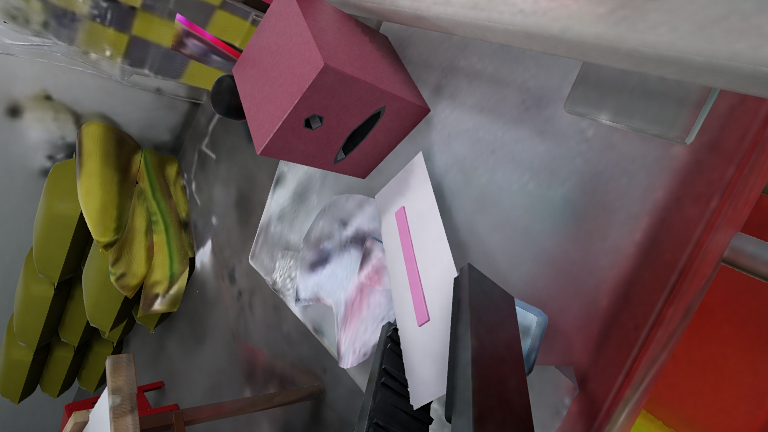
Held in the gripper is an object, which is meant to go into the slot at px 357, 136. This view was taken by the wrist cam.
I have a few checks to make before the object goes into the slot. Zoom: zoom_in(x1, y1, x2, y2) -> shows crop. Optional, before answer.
zoom_in(280, 22, 690, 432)
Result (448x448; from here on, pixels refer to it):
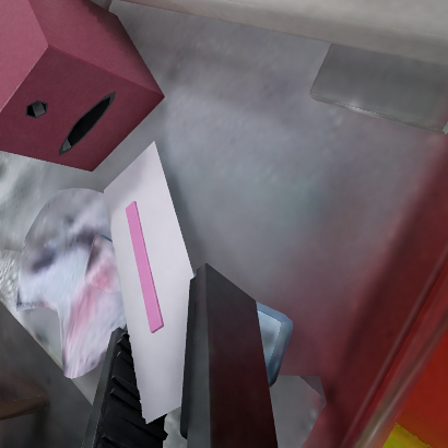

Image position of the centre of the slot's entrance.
[84, 124]

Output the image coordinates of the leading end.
[127, 166]

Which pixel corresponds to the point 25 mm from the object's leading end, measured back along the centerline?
[139, 216]

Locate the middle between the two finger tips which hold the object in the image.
[179, 320]

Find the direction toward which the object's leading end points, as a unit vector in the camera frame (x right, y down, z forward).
[-0.14, -0.75, 0.65]

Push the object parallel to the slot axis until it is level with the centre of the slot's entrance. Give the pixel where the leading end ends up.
[110, 130]

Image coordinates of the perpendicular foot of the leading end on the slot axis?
[101, 162]

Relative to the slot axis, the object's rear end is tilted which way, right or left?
left

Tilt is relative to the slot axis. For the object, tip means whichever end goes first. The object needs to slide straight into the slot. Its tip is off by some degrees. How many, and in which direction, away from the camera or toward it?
13 degrees, away from the camera.

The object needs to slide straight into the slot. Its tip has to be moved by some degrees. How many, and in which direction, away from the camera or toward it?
13 degrees, toward the camera.

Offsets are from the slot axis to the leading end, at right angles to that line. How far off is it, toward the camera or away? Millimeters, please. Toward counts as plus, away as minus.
-10 mm

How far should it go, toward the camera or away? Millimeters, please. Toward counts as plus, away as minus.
+10 mm
